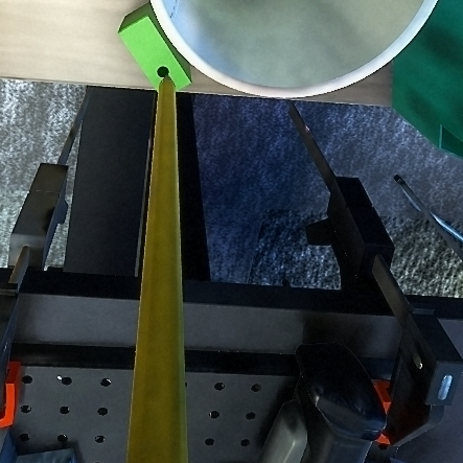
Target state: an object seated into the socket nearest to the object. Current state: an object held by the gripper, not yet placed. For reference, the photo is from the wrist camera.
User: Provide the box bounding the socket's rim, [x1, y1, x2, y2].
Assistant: [157, 66, 168, 77]
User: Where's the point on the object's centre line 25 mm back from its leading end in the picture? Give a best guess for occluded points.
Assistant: (166, 95)
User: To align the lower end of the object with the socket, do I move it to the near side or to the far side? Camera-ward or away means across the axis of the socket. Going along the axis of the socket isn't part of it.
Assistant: far side
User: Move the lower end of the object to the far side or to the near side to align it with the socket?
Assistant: far side
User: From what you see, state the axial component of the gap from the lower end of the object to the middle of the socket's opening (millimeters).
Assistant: 14
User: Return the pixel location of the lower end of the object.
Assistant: (167, 73)
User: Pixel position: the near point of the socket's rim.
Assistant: (163, 66)
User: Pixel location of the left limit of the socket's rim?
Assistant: (157, 71)
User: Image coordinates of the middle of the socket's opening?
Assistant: (163, 71)
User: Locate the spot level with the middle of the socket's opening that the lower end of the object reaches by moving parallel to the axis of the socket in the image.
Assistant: (167, 61)
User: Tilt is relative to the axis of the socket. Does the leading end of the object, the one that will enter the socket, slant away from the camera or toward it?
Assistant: away
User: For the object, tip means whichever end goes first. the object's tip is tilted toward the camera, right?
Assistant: no
